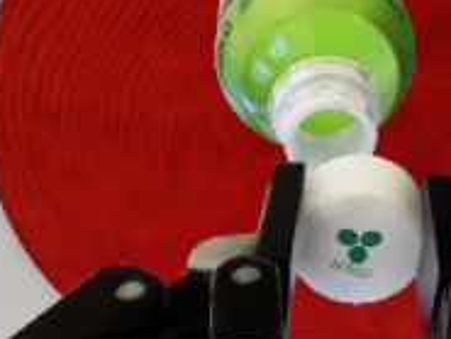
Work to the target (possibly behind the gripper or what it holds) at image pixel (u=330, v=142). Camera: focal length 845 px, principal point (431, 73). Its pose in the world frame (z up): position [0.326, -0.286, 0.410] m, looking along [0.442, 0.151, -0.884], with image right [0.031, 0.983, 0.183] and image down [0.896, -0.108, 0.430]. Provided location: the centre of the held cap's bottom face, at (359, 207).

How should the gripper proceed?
Swing the held cap's rear end 6.7° right, pivoting on its leading end. Move the held cap 0.4 cm left and 0.1 cm away from the camera. Then slide it straight on.

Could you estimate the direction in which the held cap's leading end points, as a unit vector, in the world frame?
[0.03, 0.12, -0.99]

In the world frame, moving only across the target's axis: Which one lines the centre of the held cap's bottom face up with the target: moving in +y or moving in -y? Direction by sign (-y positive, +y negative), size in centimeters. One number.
0.4

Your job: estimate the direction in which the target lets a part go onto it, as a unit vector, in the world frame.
[0.00, 0.00, -1.00]

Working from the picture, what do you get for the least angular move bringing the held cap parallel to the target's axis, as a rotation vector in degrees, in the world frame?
[-7, 2, 0]
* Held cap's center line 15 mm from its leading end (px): (358, 245)
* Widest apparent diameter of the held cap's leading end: 127 px
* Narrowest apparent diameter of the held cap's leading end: 106 px
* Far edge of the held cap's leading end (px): (367, 258)
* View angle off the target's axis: 30.5°
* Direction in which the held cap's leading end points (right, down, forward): [-0.07, -0.42, 0.91]
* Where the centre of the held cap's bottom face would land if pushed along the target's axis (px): (345, 136)
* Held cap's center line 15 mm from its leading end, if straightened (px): (366, 245)
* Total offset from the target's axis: 0.4 cm
